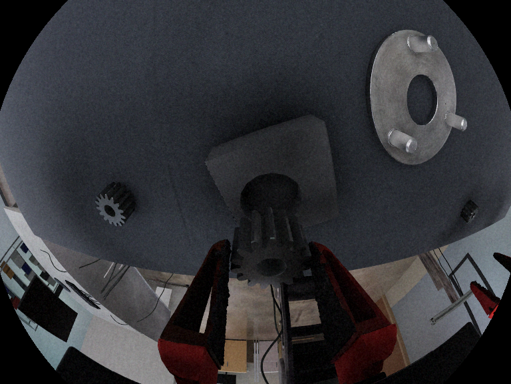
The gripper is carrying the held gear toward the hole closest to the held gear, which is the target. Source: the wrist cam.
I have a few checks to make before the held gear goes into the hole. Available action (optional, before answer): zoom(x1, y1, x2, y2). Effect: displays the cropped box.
zoom(180, 130, 360, 310)
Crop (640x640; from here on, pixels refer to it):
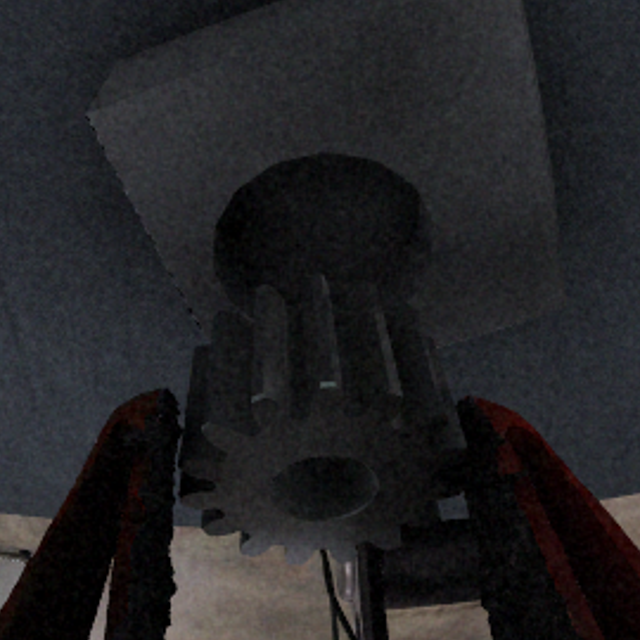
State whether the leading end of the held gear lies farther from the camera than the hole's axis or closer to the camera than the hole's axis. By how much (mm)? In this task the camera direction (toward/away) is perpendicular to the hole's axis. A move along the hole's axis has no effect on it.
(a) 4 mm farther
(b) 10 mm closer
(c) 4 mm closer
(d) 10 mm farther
a
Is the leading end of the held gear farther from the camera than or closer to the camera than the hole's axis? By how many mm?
Farther, 4 mm
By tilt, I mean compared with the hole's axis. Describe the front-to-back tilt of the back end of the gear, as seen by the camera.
Leaning toward the camera
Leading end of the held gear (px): (314, 376)
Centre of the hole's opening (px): (324, 254)
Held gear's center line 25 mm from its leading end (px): (324, 489)
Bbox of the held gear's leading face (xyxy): [192, 272, 434, 456]
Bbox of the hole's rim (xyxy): [213, 154, 433, 337]
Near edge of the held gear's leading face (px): (301, 273)
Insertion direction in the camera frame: [-0.01, -0.53, 0.85]
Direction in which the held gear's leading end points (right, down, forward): [0.00, -0.47, 0.88]
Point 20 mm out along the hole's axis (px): (333, 317)
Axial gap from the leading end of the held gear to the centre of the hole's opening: 31 mm
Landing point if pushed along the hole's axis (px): (305, 271)
